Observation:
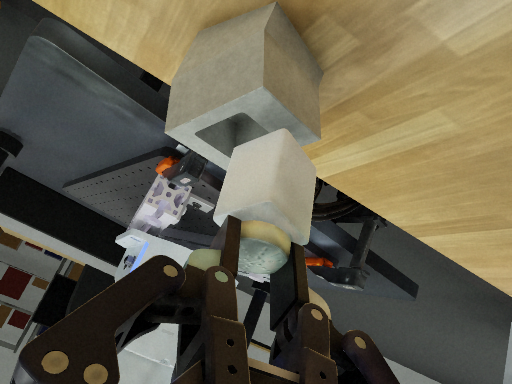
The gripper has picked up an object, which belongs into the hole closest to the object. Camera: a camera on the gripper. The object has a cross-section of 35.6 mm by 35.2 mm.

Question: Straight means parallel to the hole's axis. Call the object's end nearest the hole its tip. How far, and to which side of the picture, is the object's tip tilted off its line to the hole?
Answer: 9° to the right
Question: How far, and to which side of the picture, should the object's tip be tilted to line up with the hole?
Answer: 9° to the left
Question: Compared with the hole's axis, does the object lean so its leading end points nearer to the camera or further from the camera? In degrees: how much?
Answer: Further, 14°
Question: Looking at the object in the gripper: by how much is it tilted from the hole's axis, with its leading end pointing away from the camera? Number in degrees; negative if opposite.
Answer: 14
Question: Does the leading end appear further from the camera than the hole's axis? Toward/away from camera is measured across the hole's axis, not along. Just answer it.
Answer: No
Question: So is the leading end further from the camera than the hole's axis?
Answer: No
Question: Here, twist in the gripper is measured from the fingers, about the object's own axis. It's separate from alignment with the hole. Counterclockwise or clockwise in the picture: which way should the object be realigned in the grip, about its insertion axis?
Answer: counterclockwise
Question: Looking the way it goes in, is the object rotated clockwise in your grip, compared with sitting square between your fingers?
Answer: Yes
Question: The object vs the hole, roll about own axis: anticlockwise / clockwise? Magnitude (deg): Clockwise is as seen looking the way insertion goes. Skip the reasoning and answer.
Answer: Clockwise, 1°
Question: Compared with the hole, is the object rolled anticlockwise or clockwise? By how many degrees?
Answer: Clockwise, 1°
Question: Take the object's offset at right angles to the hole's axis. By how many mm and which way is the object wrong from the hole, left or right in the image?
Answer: 22 mm right
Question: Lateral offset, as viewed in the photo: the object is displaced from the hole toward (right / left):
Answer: Right
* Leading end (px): x=275, y=157
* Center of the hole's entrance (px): x=237, y=138
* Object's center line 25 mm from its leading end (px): x=268, y=191
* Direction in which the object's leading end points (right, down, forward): [0.18, -0.75, 0.63]
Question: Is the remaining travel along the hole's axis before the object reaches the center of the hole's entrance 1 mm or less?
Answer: No
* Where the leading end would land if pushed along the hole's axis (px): x=275, y=131
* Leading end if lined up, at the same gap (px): x=236, y=164
